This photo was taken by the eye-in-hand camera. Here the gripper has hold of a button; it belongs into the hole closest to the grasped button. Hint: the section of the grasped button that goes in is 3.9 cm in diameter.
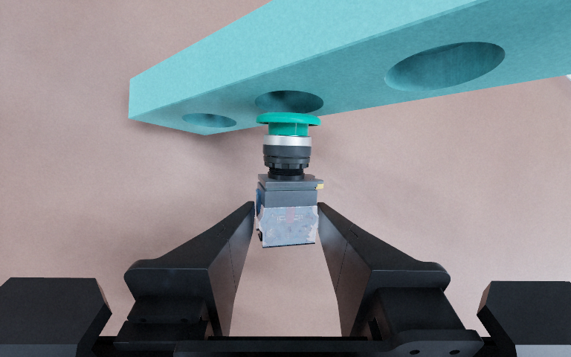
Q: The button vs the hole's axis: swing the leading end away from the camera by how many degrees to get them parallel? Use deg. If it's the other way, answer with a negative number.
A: 12
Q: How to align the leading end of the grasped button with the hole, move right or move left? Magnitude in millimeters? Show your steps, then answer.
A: Leading end at [288, 113], hole at [289, 104]
Gap along the axis ≈ 5.2 mm
Pushed straight in, it lands at [288, 105]
Its miss has a component of 0.2 px left
Scale that way ≈ 1.68 px/mm
Offset = 0.2 / 1.68 = 0.1 mm
Answer: Right, 0.1 mm
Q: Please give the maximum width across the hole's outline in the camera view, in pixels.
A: 69 px
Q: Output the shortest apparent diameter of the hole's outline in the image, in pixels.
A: 24 px
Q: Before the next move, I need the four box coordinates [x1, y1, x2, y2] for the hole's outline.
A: [254, 90, 323, 114]
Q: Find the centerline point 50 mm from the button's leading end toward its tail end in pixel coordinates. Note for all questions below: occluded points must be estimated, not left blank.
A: [285, 194]
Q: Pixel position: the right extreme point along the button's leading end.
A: [316, 114]
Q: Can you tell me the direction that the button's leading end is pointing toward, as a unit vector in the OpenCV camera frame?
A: [0.04, -0.98, -0.17]
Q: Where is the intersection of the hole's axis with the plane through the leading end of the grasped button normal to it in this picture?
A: [288, 112]
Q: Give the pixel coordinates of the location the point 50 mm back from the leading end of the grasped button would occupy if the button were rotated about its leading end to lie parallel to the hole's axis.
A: [286, 197]
